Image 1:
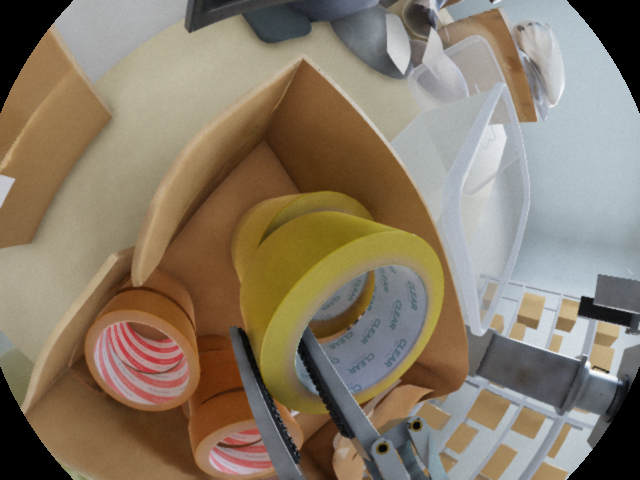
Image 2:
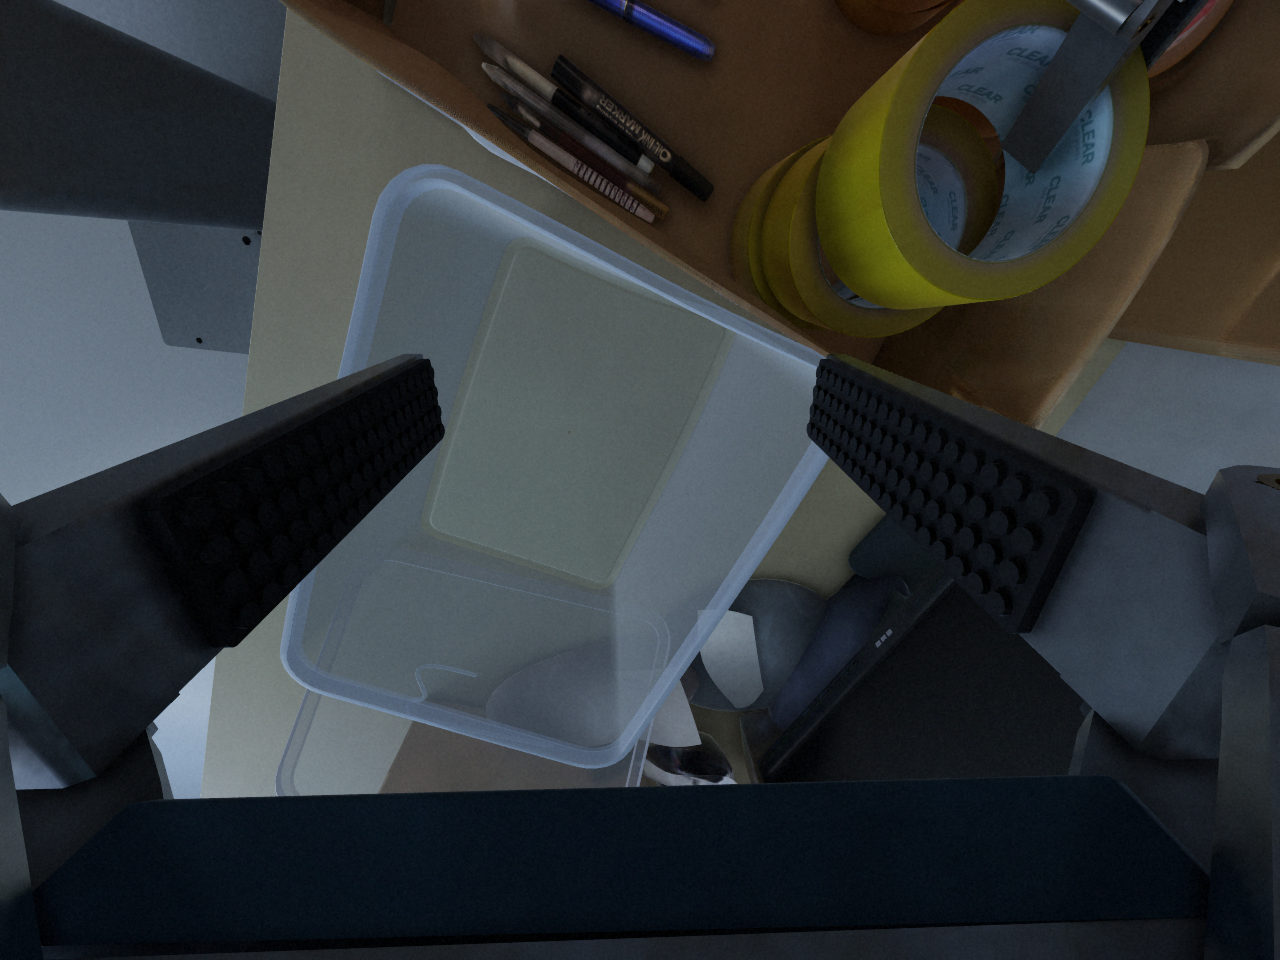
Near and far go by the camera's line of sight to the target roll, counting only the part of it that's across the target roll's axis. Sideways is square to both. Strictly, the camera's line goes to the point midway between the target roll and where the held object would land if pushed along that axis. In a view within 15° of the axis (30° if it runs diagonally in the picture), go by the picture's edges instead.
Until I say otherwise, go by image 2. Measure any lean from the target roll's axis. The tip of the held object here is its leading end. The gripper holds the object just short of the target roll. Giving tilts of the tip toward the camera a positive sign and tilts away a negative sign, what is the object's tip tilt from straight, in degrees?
+3.9°
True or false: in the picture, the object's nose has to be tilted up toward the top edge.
True
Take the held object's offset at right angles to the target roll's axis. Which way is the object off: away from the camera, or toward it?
away
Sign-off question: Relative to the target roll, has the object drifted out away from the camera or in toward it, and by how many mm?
Out away from the camera, 8.7 mm
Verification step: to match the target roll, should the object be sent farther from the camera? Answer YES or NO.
NO
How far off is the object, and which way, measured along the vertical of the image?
15.8 mm toward the top
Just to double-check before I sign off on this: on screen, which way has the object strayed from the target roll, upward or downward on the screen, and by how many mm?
Upward, 15.8 mm
